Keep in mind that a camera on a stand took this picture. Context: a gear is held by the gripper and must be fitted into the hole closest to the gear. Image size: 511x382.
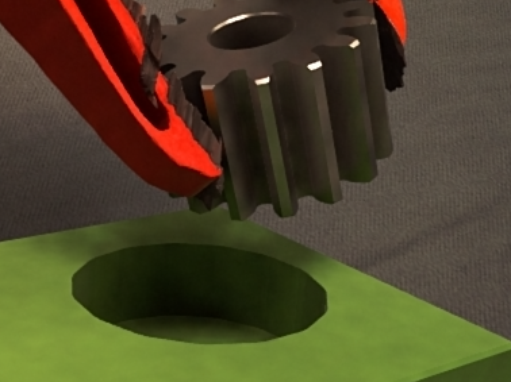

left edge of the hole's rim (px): (72, 276)

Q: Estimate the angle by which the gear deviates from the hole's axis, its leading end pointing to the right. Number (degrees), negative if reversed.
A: 14

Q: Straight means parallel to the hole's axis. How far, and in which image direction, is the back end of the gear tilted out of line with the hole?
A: 14° to the left

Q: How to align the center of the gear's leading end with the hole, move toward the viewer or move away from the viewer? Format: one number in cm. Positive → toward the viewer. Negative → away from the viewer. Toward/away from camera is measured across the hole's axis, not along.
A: 2.01
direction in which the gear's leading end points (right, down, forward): [0.22, 0.86, 0.46]
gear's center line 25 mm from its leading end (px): (251, 33)
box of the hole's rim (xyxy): [71, 243, 327, 344]
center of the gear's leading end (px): (275, 157)
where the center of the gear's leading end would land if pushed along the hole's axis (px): (267, 252)
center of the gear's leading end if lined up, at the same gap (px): (206, 184)
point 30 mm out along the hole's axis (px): (210, 117)

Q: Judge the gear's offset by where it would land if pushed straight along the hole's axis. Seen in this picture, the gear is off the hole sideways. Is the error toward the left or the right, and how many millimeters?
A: Toward the right, 11.7 mm

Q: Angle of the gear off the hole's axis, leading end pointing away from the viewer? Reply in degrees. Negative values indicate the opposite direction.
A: 14

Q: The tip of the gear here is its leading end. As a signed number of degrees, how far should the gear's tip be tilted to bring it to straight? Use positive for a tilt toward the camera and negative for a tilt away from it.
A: +14°
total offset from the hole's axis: 2.33 cm
